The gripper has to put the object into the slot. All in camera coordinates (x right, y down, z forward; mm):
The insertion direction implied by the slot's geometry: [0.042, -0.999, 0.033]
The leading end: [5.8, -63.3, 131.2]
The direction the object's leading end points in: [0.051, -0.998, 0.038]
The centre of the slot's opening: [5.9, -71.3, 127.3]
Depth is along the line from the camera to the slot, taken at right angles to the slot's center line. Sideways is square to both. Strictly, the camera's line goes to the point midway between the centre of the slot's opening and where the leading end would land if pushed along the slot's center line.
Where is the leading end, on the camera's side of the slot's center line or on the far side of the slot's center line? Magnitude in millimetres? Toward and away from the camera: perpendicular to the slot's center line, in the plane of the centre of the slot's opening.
4.2 mm to the far side
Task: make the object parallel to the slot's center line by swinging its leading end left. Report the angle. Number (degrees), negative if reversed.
1
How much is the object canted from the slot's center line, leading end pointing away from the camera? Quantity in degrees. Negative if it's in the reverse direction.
0
